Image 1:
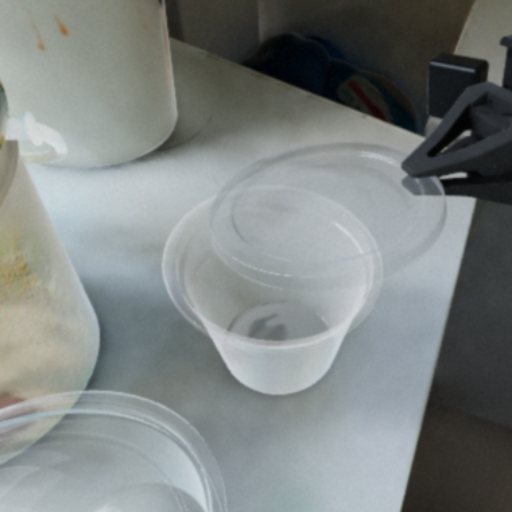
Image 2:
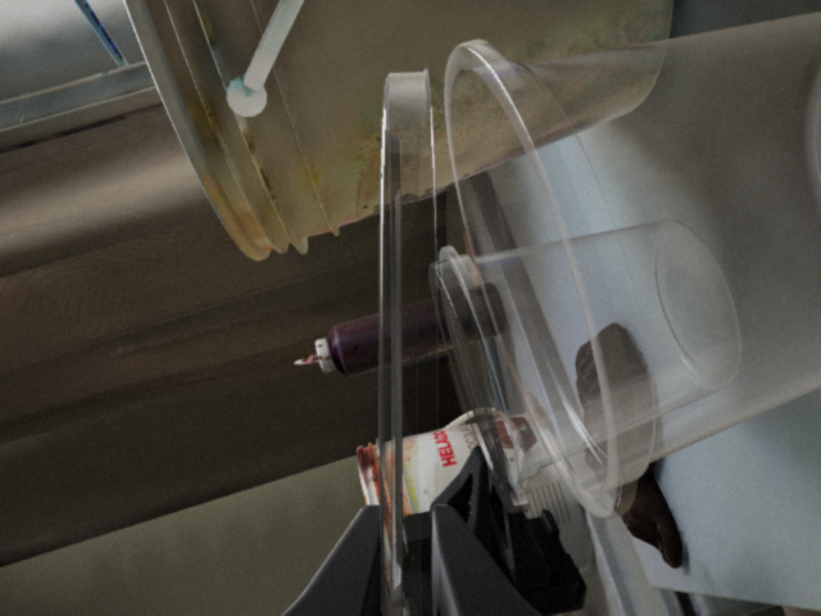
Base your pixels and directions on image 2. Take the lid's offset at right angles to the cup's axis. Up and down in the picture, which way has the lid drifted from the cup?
Down
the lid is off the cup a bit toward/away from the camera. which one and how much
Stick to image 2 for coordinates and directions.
toward, 25.6 mm
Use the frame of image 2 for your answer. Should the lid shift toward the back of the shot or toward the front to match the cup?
Toward the back
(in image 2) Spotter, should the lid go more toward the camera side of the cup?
No
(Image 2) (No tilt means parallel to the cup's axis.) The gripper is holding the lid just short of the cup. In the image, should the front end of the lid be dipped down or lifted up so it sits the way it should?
up
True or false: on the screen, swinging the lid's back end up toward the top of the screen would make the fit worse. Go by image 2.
True
